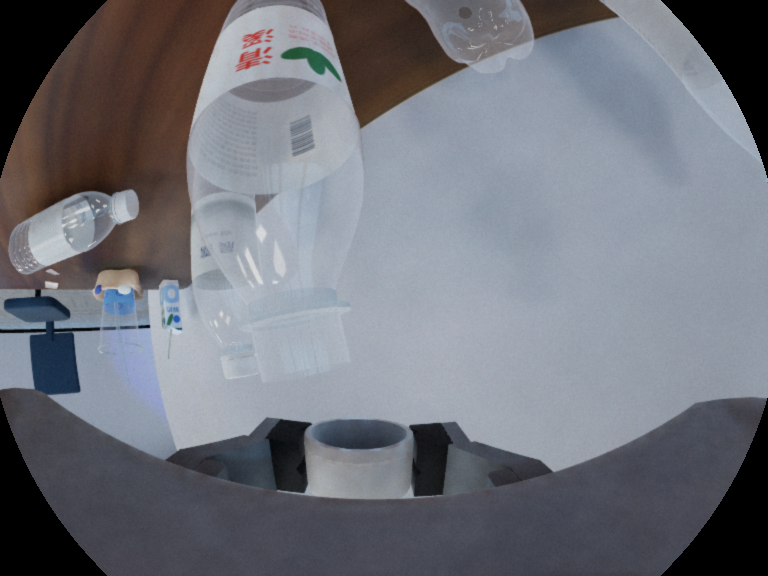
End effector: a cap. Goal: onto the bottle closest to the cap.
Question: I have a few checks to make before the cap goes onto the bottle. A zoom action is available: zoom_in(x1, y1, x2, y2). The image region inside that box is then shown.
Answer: zoom_in(140, 230, 440, 530)
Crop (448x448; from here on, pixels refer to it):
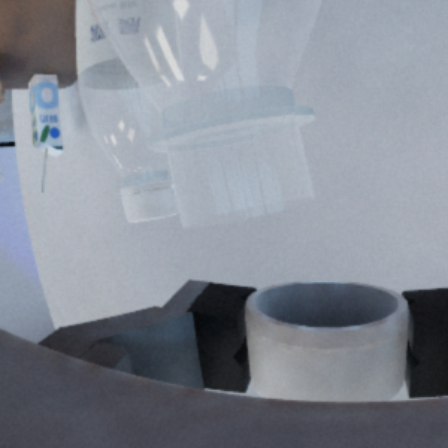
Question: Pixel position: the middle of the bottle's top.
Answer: [232, 138]
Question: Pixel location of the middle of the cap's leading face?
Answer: [326, 301]
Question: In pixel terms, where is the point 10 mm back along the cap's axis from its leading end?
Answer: [327, 347]
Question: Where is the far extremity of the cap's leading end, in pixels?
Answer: [316, 280]
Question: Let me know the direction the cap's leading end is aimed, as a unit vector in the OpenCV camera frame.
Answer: [0.01, -0.98, 0.20]
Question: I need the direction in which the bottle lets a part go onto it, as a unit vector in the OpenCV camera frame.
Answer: [-0.24, -0.96, 0.16]
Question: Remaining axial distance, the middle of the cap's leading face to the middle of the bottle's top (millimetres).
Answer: 34.8 mm
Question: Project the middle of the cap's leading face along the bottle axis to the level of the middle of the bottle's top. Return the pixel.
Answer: [283, 126]
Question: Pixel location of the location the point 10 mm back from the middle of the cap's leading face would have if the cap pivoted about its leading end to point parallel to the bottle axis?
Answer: [339, 345]
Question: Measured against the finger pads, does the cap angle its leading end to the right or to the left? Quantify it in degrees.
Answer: 0 deg
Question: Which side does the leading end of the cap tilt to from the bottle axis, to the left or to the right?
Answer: right
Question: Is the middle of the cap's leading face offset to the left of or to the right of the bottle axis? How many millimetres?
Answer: right, 10.0 mm
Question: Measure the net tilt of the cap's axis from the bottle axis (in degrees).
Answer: 14 deg
